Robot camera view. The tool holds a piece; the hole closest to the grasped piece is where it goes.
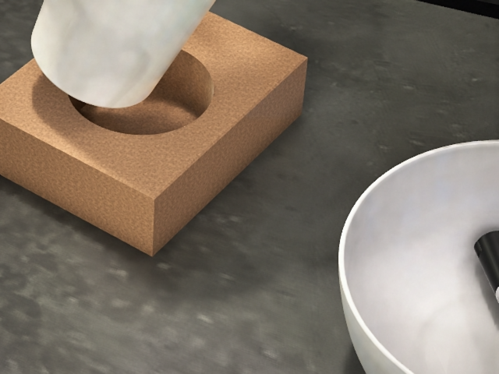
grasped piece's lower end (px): (92, 61)
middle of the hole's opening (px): (140, 86)
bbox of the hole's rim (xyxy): [67, 40, 213, 134]
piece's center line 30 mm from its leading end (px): (114, 18)
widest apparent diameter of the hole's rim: 146 px
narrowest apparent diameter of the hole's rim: 94 px
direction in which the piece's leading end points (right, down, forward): [-0.42, 0.64, 0.64]
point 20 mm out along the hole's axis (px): (141, 55)
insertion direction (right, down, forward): [-0.06, 0.73, 0.68]
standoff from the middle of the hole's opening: 15.8 mm
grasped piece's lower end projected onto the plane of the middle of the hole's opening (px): (92, 86)
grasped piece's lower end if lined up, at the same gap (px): (141, 61)
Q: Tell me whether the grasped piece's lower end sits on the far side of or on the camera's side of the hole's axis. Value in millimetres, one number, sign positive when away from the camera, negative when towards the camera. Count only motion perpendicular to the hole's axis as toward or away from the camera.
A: -0.6
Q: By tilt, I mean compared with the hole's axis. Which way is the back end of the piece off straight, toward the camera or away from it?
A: Toward the camera, by 3°.
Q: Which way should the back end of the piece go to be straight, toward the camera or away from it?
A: Away from the camera, by 3°.
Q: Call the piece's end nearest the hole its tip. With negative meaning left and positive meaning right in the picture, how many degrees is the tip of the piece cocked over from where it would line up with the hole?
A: -21°
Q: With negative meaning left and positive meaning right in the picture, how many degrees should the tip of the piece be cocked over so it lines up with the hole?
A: 21°
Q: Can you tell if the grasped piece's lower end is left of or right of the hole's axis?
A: left
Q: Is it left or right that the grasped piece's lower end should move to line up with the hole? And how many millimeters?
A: right, 24.1 mm
